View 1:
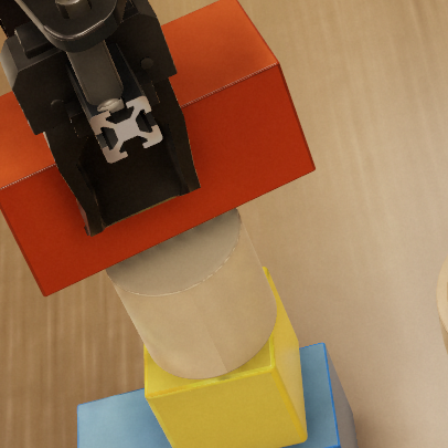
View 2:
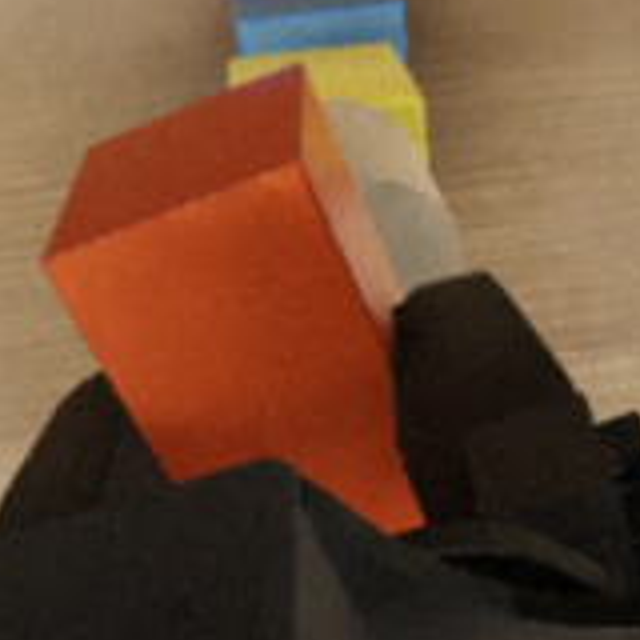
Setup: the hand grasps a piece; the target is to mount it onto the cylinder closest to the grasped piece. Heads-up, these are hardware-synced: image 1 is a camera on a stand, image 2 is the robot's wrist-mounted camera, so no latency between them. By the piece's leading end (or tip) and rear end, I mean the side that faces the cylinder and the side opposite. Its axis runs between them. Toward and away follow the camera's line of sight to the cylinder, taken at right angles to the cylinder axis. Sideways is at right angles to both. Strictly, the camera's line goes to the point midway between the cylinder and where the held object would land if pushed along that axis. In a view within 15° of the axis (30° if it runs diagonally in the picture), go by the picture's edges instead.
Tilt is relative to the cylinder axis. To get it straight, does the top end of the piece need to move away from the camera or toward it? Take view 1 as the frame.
Toward

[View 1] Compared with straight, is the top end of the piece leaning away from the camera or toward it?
Away

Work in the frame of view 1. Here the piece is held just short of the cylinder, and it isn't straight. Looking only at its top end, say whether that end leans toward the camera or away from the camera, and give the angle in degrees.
Away from the camera, 5°

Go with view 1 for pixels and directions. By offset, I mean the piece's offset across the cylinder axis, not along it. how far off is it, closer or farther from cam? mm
farther, 9.5 mm

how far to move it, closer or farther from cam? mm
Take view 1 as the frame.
closer, 9.5 mm
